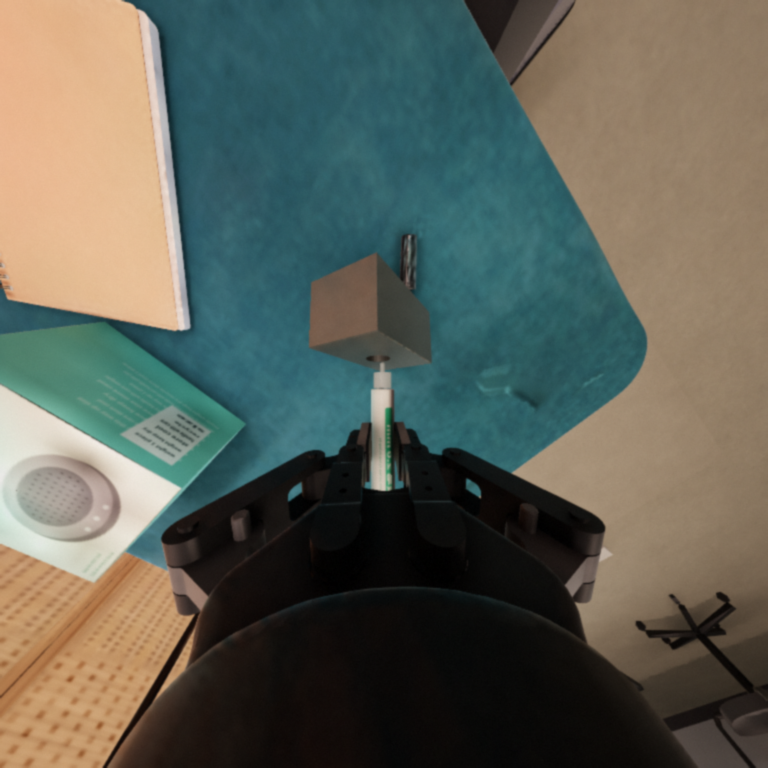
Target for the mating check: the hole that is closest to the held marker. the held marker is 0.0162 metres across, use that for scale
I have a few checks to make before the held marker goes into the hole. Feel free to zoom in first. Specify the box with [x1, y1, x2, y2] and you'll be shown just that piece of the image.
[320, 340, 430, 450]
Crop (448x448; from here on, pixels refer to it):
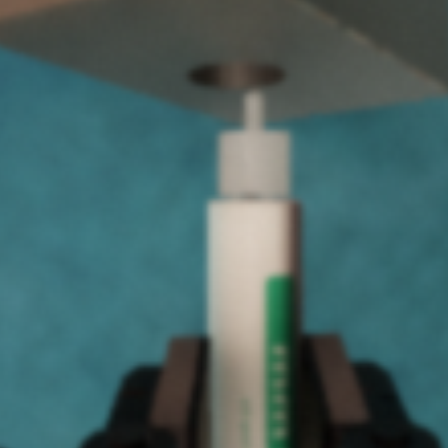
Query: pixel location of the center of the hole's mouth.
[237, 76]
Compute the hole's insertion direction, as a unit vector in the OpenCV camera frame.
[-0.02, -0.99, 0.16]
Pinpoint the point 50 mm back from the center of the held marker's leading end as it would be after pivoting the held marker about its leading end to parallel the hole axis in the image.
[258, 387]
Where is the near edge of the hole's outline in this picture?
[236, 62]
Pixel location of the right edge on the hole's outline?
[286, 75]
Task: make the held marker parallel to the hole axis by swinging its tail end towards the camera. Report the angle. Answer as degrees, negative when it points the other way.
6
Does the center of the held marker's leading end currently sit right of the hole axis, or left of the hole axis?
right
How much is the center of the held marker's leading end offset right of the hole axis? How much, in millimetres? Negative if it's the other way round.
2.9
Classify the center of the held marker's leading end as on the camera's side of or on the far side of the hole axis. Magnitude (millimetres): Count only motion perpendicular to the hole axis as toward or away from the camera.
Unclear from this view: probably between 4.0 mm to the camera's side and 8.0 mm to the far side. I'd look again from closer, or from another side.
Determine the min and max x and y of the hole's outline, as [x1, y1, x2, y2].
[187, 62, 286, 88]
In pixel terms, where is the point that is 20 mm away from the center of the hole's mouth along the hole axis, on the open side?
[238, 189]
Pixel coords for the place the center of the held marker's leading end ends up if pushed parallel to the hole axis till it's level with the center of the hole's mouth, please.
[253, 72]
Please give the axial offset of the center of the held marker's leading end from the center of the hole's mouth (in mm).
3.2 mm
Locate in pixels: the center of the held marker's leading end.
[254, 90]
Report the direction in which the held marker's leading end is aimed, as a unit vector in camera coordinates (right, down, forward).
[-0.01, -1.00, 0.06]
